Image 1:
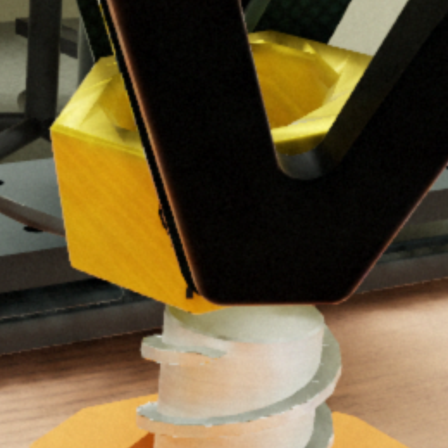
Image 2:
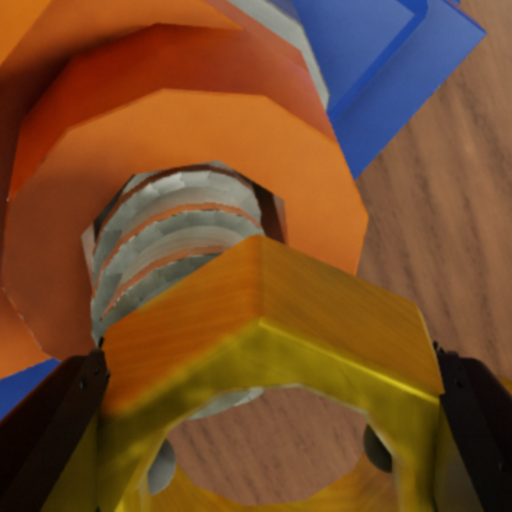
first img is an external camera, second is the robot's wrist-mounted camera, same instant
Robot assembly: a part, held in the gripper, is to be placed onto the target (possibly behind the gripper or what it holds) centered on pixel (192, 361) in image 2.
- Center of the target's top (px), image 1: [245, 310]
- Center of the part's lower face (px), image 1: [233, 233]
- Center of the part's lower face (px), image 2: [268, 398]
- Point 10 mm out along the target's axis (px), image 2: [200, 441]
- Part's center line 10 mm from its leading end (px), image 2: [270, 467]
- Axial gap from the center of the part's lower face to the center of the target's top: 5.8 mm
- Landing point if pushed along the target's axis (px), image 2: [259, 354]
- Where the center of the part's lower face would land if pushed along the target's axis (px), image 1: [229, 287]

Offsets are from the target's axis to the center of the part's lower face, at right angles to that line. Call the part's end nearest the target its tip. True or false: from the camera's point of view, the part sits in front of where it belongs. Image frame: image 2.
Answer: False

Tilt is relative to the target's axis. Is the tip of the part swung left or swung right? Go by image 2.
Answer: It's swung right.

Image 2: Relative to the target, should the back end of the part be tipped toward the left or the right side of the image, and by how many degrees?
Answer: Toward the right side, 6 degrees

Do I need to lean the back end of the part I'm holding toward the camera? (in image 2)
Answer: No.

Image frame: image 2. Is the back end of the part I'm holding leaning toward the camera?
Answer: Yes.
